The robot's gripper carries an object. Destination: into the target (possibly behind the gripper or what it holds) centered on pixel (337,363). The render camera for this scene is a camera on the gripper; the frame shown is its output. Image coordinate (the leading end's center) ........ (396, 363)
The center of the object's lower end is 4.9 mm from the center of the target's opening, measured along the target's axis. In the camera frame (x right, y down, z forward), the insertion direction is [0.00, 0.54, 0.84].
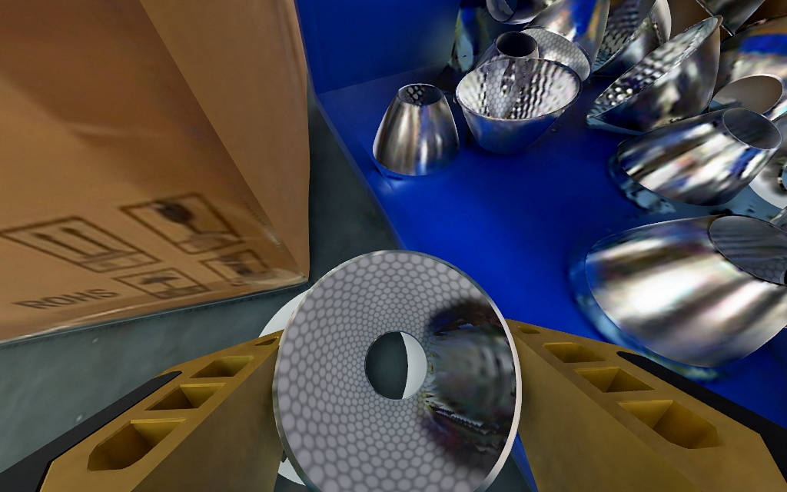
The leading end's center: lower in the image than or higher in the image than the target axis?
lower
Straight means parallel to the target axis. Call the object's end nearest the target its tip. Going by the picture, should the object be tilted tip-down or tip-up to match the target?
tip-down
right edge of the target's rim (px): (411, 363)
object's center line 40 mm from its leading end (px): (396, 358)
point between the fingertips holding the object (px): (395, 333)
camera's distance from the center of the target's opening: 13.6 cm
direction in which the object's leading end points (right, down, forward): [0.01, 0.47, 0.88]
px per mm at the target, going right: 2.0
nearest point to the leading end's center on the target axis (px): (335, 361)
